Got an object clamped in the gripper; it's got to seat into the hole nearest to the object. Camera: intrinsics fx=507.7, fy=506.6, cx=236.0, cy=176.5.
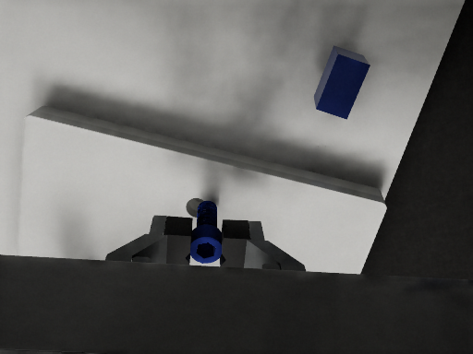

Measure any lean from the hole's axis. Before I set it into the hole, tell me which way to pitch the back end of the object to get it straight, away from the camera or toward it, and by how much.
Toward the camera by 3°
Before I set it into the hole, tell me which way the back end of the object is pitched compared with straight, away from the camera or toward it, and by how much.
Away from the camera by 3°
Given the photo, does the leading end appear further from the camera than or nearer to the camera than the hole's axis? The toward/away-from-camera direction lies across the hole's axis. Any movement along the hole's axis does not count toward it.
Nearer
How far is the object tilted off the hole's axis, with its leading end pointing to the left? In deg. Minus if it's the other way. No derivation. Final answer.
8
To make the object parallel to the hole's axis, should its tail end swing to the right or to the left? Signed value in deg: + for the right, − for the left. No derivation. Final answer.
-8
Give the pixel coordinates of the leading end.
(207, 208)
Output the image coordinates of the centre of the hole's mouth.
(196, 207)
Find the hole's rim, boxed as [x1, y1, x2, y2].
[186, 198, 207, 217]
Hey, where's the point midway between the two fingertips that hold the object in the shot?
(206, 233)
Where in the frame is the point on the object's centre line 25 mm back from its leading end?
(206, 245)
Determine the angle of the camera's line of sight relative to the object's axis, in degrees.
33 deg
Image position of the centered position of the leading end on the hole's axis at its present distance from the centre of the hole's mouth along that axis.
(195, 210)
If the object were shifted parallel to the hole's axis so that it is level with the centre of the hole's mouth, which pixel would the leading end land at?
(208, 205)
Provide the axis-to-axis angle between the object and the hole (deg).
9 deg
